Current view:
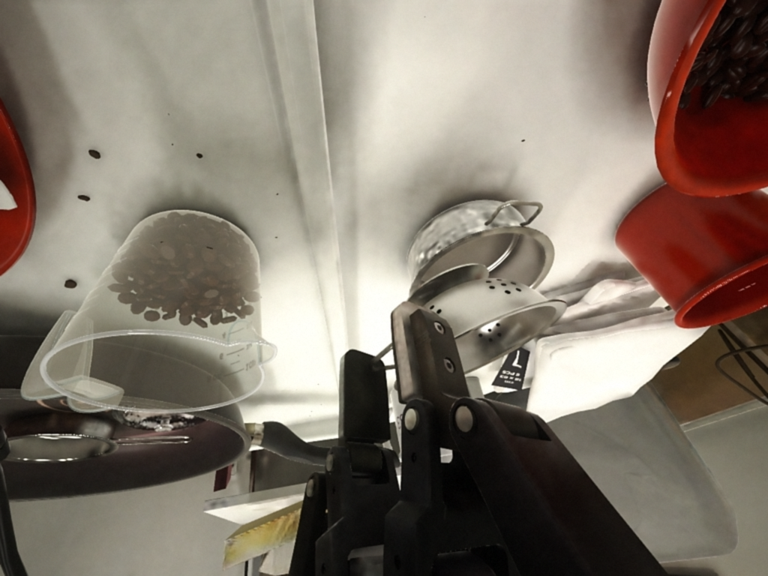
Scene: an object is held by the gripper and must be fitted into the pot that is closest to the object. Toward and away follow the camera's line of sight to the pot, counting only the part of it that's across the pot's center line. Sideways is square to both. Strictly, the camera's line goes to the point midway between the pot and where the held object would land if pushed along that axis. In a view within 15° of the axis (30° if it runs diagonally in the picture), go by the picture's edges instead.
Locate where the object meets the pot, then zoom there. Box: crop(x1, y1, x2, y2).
crop(240, 20, 670, 450)
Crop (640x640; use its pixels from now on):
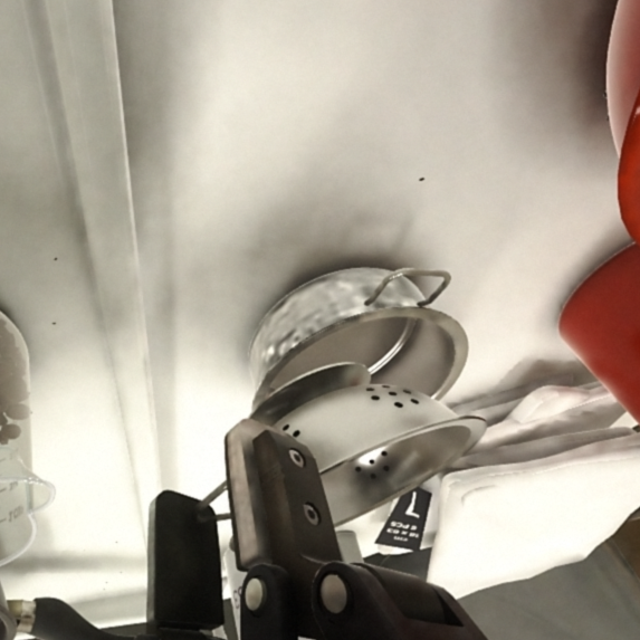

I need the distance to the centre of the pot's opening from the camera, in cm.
22.5 cm

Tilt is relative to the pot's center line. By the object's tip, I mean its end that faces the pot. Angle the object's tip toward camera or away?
away

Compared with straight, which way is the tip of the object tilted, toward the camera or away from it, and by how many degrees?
Toward the camera, 11.5°

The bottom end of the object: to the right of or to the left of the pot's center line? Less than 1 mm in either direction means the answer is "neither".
left

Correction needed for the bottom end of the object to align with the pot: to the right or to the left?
right

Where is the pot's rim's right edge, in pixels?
(458, 352)

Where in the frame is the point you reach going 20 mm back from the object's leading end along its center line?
(329, 448)

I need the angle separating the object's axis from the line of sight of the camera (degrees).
67.8

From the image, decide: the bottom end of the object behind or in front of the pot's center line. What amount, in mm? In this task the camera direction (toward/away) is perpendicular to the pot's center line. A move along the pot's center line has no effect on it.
28 mm in front

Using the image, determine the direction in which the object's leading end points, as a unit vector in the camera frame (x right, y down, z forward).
[-0.37, -0.80, 0.47]

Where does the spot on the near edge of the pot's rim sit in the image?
(337, 332)

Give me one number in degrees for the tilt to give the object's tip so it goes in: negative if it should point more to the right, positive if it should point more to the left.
-7.3°

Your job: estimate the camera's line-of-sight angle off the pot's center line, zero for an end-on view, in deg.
57.3

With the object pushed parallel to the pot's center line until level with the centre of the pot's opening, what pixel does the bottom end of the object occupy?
(296, 379)

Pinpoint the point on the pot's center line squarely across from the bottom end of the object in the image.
(370, 417)

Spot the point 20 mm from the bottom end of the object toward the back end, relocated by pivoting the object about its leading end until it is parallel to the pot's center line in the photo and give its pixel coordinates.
(321, 447)

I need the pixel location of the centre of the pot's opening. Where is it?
(358, 392)

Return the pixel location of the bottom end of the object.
(306, 406)

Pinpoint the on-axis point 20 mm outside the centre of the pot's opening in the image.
(374, 427)

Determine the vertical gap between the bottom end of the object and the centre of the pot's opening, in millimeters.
15
